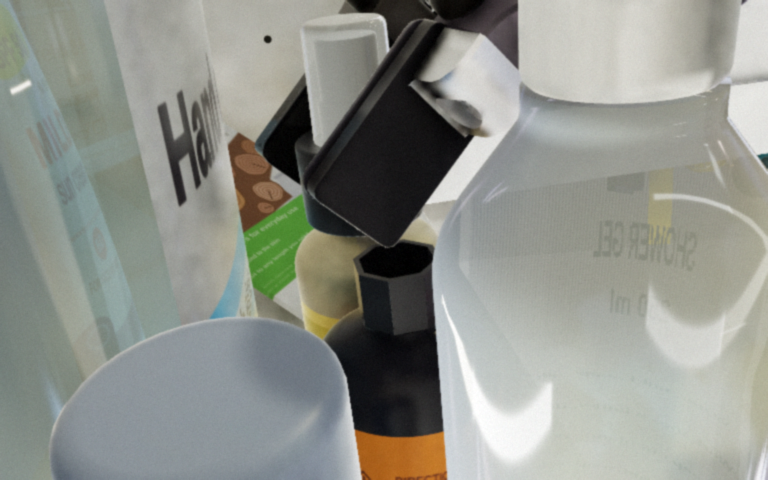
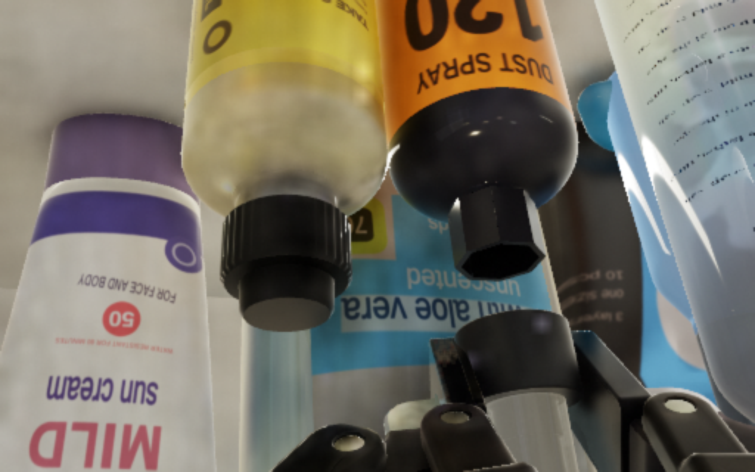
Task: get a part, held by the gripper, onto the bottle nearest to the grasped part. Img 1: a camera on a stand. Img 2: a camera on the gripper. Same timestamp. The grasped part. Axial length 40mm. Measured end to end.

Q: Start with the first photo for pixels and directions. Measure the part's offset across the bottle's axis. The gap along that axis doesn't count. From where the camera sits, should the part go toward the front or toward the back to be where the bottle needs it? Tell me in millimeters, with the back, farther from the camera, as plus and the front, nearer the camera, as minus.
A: +3.6 mm
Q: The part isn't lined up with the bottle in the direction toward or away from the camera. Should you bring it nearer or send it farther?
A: Farther
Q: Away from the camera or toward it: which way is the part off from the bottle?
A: toward
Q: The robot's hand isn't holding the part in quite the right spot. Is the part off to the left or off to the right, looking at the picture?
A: It's off to the left.
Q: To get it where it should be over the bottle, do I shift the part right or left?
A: right
